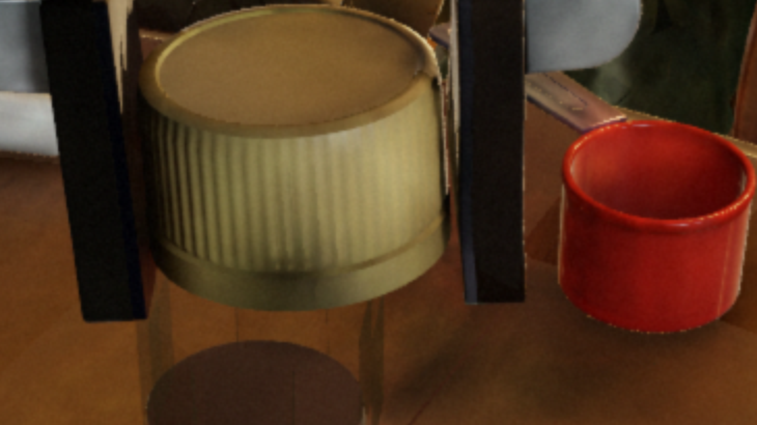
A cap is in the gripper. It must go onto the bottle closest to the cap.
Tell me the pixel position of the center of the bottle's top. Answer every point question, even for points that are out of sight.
(260, 302)
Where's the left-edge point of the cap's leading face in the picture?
(147, 239)
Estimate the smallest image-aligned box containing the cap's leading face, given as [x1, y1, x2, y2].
[149, 159, 450, 311]
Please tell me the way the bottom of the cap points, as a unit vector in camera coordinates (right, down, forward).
[-0.01, 0.85, 0.53]
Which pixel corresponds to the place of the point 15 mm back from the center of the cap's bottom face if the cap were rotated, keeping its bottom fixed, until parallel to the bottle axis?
(299, 114)
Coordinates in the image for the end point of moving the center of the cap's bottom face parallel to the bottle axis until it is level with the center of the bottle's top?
(302, 292)
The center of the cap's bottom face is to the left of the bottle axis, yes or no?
no
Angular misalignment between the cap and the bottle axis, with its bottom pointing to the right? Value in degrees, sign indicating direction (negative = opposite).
3
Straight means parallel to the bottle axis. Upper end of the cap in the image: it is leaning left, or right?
left
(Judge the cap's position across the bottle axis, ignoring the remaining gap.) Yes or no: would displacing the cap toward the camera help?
Yes
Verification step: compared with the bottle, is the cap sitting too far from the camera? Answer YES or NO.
YES
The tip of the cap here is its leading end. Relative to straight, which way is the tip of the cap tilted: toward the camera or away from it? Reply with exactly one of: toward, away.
toward
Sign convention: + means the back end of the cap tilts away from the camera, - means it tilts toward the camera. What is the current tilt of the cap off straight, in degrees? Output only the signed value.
+4
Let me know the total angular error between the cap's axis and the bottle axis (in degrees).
5
